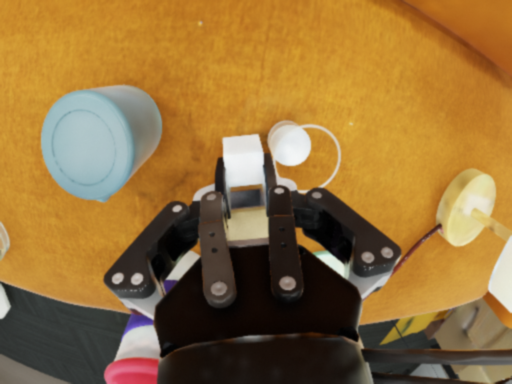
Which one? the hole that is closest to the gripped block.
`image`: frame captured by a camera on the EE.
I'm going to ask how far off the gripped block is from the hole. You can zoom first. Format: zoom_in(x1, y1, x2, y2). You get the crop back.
zoom_in(180, 110, 300, 230)
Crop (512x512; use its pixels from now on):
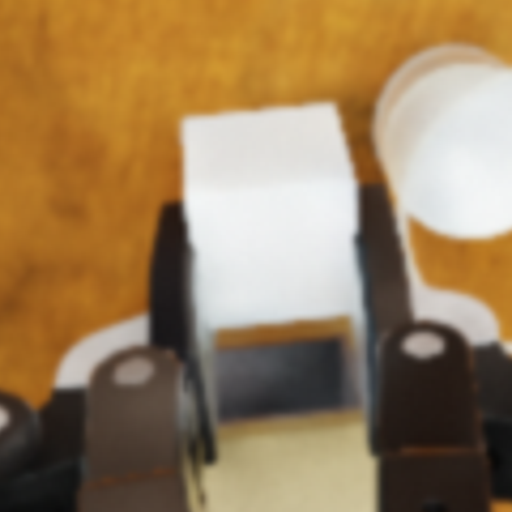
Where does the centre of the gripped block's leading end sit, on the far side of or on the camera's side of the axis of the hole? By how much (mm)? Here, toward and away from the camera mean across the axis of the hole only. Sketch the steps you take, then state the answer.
Leading end at (275, 277), hole at (274, 378)
Gap along the axis ≈ 20.2 mm
Pushed straight in, it lands at (284, 387)
Its miss has a component of 10.0 px towards the camera
Scale that way ≈ 2.73 px/mm
Offset = 10.0 / 2.73 = 3.7 mm
Answer: camera's side, 3.7 mm
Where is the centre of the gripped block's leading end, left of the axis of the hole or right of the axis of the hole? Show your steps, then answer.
Leading end at (275, 277), hole at (274, 378)
Gap along the axis ≈ 20.2 mm
Pushed straight in, it lands at (284, 387)
Its miss has a component of 9.3 px right
Scale that way ≈ 5.86 px/mm
Offset = 9.3 / 5.86 = 1.6 mm
Answer: right
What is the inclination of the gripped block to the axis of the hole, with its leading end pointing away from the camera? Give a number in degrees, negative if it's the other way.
+14
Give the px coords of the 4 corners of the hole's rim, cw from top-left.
(198, 353), (338, 337), (360, 405), (201, 423)
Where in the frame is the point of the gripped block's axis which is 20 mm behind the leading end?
(266, 170)
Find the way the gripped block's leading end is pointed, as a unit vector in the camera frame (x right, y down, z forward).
[0.04, 0.77, 0.64]
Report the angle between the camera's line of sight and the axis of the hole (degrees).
62°
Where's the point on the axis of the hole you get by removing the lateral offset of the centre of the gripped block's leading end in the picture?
(264, 269)
